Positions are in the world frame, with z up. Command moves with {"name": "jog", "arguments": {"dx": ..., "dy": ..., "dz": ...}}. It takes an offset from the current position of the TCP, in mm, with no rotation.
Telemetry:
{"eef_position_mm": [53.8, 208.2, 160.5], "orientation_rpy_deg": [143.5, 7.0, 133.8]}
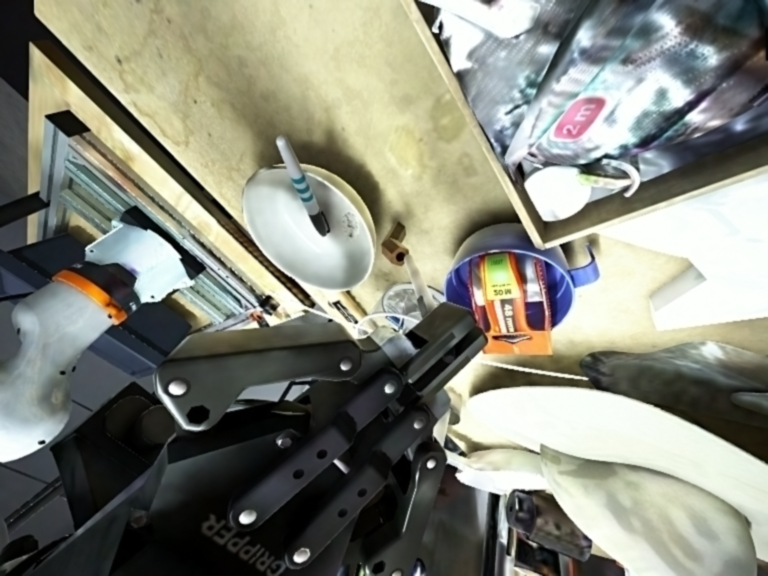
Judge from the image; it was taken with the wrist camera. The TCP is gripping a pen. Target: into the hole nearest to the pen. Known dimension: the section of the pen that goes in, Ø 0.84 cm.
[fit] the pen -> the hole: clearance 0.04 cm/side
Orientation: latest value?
[143.5, 7.0, 133.8]
